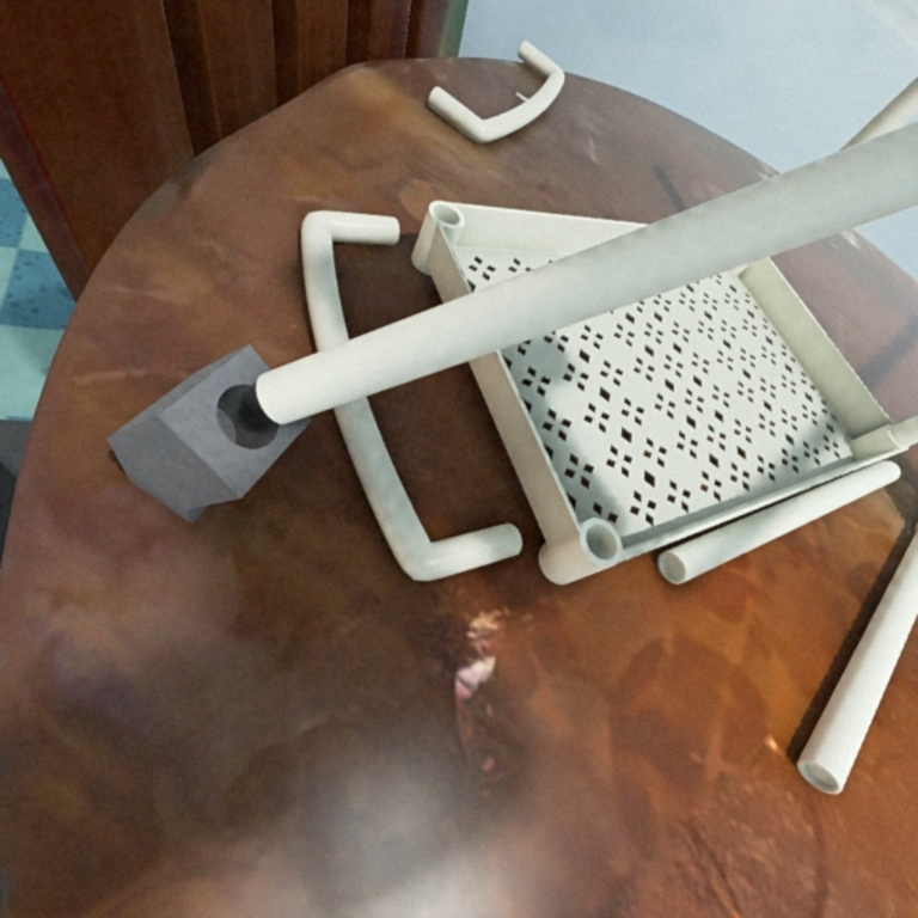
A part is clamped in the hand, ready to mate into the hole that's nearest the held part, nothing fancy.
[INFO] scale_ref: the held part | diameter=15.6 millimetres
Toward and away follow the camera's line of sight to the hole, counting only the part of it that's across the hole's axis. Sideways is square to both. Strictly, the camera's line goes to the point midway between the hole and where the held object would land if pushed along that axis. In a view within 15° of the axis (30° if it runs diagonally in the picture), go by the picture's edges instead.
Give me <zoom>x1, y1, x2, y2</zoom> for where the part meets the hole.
<zoom>140, 300, 440, 600</zoom>
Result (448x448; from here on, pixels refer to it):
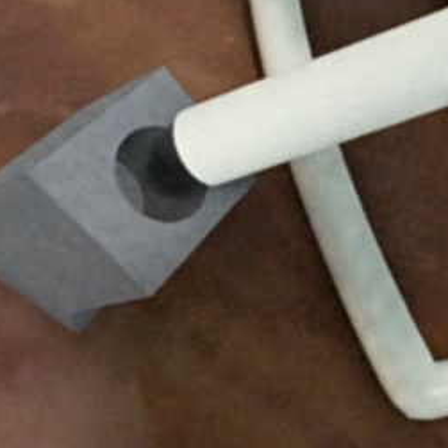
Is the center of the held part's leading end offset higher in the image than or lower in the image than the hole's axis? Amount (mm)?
higher, 2.1 mm
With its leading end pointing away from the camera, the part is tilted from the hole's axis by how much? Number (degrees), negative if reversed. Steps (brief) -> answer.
Leading end at (201, 147)
50 mm back along its center line: (431, 63)
If it were straight, that would be at (389, 73)
The difference has a component of 55.5 px farther from the camera
At about 3.41 px/mm, that's 55.5 / 3.41 = 16.3 mm
Its back end leans asin(16.3 / 50) = 19° that way, so its leading end points closer to the camera
Answer: -19
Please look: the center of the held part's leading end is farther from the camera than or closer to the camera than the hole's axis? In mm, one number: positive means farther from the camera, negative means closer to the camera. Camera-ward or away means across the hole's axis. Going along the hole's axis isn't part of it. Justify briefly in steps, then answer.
Leading end at (201, 147), hole at (163, 174)
Gap along the axis ≈ 5.4 mm
Pushed straight in, it lands at (185, 154)
Its miss has a component of 28.8 px farther from the camera
Scale that way ≈ 4.36 px/mm
Offset = 28.8 / 4.36 = 6.6 mm
Answer: 6.6
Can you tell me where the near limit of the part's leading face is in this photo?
(179, 156)
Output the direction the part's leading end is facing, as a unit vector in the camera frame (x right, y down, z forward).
[-0.93, 0.27, 0.26]
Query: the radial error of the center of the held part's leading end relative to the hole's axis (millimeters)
6.9 mm
